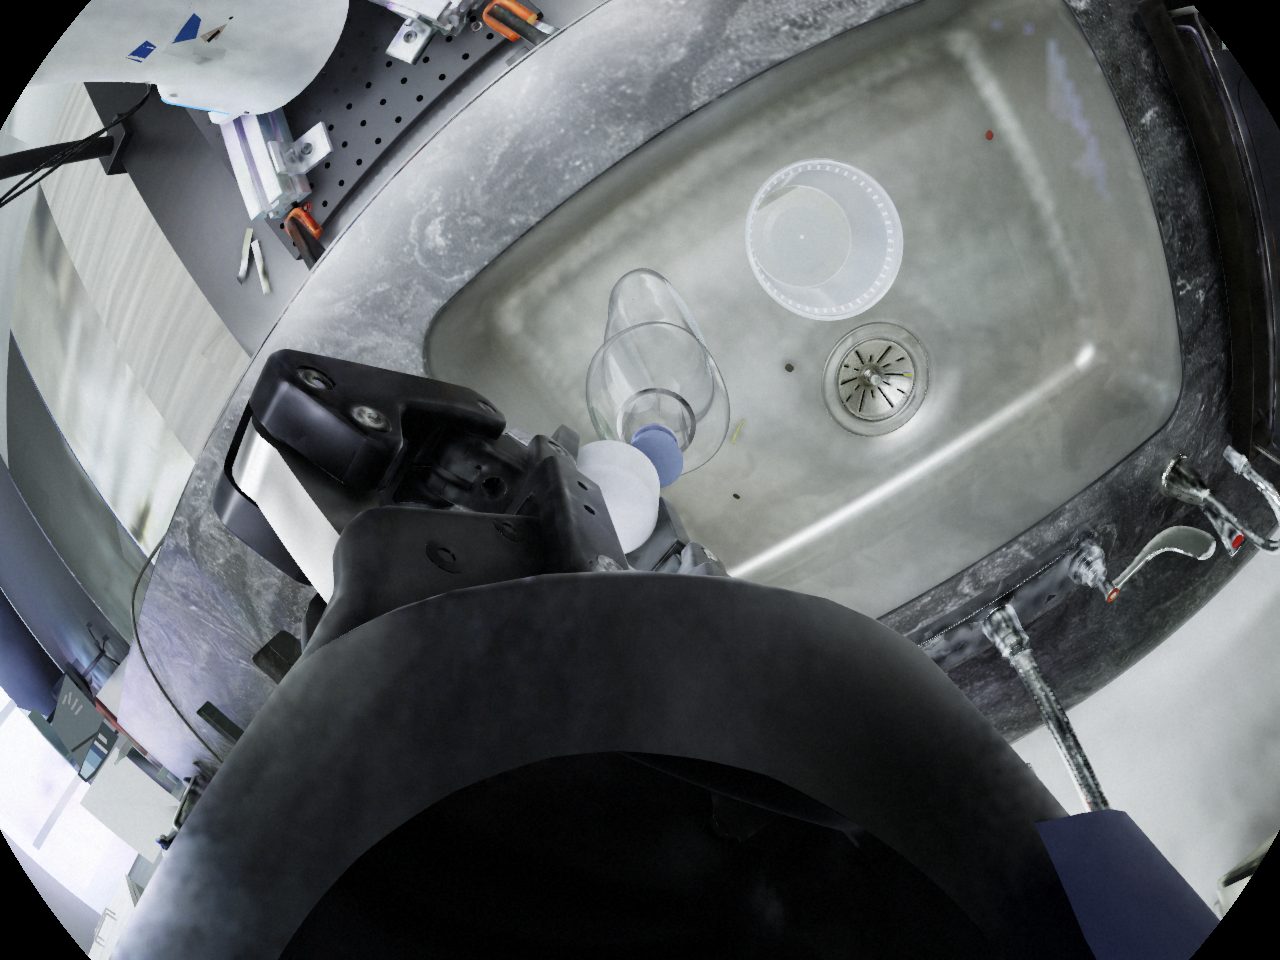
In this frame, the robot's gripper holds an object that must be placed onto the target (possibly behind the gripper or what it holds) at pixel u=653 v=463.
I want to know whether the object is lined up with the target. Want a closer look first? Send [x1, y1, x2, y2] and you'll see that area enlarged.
[500, 390, 730, 620]
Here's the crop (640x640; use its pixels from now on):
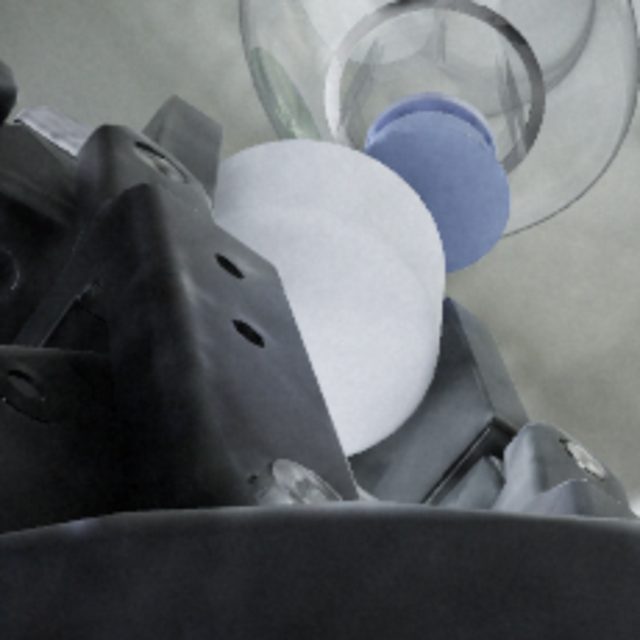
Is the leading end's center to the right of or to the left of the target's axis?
left
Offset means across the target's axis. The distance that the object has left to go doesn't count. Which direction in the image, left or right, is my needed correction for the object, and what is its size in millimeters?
Right, 13 mm
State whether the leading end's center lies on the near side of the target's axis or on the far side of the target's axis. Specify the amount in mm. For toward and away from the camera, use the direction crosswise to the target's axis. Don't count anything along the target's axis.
3 mm to the far side
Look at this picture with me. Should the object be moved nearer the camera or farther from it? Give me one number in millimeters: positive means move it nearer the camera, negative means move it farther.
+3 mm
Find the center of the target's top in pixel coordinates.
[427, 204]
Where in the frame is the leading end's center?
[305, 267]
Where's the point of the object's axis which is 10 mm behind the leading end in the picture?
[295, 310]
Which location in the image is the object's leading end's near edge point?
[321, 140]
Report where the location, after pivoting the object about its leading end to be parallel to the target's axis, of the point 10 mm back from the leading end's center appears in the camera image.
[295, 312]
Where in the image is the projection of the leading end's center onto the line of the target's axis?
[423, 263]
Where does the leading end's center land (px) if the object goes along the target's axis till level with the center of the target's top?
[318, 208]
